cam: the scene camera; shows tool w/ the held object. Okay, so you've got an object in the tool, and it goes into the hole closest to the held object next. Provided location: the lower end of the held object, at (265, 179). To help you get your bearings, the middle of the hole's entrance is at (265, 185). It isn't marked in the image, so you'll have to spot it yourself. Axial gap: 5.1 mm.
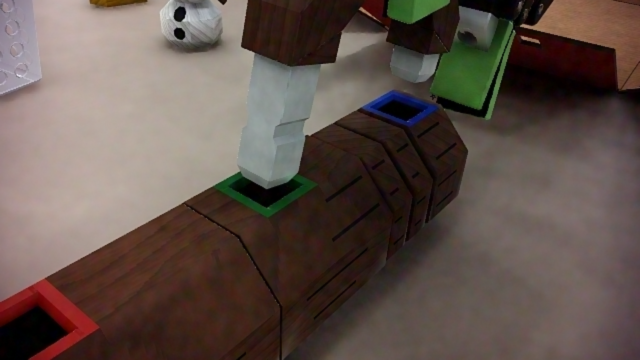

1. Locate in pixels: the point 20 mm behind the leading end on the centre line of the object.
(278, 109)

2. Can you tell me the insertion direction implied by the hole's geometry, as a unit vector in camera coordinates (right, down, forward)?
[-0.05, 0.83, 0.55]

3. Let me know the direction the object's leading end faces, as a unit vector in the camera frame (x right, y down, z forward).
[-0.21, 0.89, 0.40]

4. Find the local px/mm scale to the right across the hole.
3.6

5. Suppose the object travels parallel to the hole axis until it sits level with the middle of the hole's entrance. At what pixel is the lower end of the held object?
(265, 195)

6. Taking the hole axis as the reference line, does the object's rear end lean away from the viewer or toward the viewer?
Away

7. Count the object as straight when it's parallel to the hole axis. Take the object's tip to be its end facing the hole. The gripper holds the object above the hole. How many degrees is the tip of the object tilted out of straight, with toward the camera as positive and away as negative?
+9°

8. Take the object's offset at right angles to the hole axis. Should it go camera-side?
No.

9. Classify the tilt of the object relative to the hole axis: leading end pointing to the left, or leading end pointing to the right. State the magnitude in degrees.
10° left
